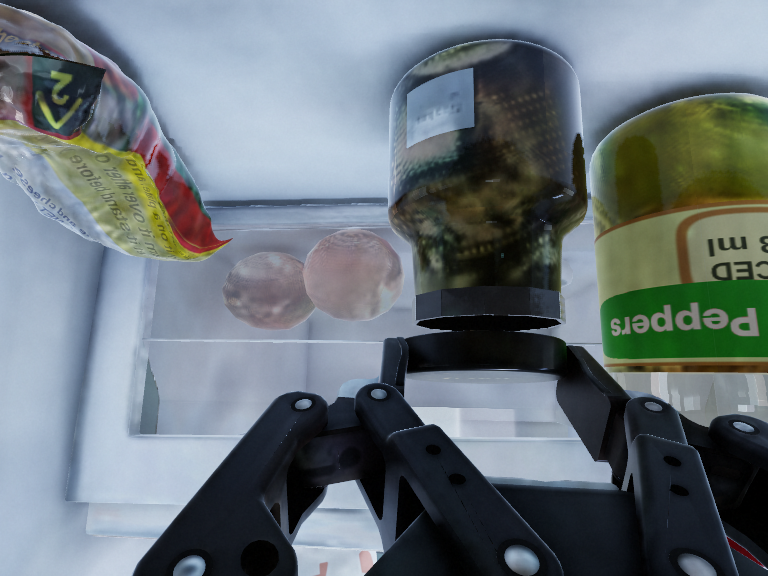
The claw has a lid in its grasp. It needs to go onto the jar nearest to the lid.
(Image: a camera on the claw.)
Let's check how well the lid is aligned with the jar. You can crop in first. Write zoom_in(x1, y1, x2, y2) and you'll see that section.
zoom_in(320, 200, 650, 530)
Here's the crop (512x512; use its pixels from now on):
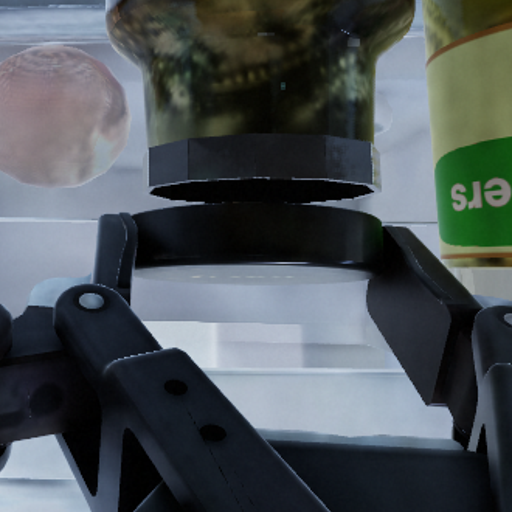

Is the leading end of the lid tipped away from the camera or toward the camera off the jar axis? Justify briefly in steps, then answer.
If it were straight, the lid would be seen about 86° from end-on
It's seen about 81° from end-on
Its rear end leans 86 - 81 = 5° toward the camera, so its leading end points away from the camera
Answer: away

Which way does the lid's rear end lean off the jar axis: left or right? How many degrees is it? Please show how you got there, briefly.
Leading end at (246, 224)
10 mm back along its center line: (247, 267)
If it were straight, that would be at (247, 267)
The difference has a component of 0.3 px right
At about 4.44 px/mm, that's 0.3 / 4.44 = 0.1 mm
Its rear end leans asin(0.1 / 10) = 1° that way, so its leading end points left
Answer: right, 1 degree

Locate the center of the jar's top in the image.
(258, 193)

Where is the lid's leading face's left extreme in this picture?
(122, 224)

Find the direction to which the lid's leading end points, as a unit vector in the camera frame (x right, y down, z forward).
[0.03, -0.96, 0.27]

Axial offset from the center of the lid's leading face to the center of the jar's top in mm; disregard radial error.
6.6 mm

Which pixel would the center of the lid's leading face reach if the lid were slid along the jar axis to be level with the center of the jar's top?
(245, 196)
